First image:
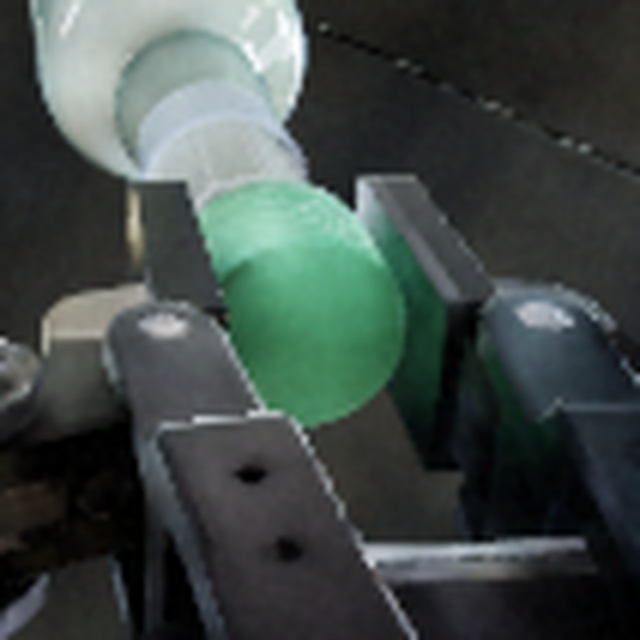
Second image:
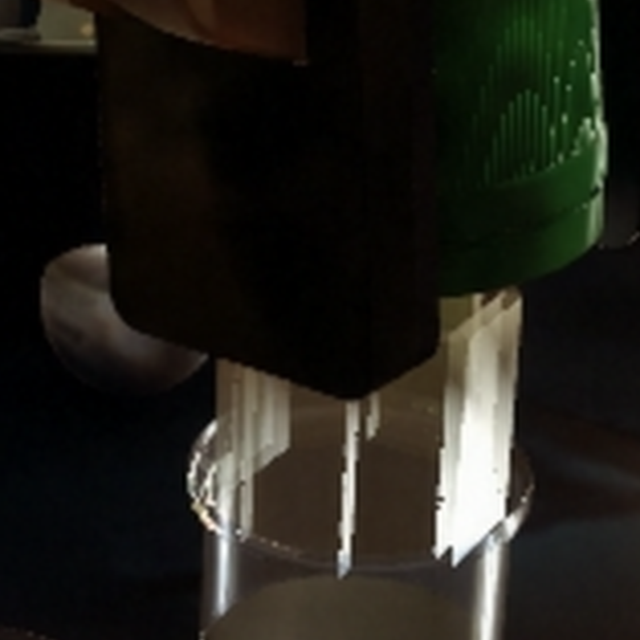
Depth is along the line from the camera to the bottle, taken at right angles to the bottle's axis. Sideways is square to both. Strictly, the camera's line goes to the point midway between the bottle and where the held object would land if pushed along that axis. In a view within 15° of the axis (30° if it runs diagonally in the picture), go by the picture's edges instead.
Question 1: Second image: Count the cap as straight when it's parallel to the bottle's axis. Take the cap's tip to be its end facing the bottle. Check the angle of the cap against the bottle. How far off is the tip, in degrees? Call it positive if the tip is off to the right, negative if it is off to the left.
+7.0°
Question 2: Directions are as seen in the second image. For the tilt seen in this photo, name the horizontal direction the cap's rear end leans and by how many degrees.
Left, 7.0°
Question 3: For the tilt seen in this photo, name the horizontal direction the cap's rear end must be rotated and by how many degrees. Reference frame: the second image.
Right, 7.0°
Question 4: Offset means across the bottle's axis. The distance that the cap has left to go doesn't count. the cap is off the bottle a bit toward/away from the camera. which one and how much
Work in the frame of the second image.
away, 1.1 mm
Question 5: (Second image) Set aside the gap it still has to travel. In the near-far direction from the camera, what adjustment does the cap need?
Move it nearer the camera.
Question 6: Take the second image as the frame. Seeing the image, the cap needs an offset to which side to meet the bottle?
The left
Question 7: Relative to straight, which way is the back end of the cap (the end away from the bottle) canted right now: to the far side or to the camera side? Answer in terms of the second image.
Far side
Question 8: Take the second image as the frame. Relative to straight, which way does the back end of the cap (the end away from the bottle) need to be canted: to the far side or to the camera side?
Camera side
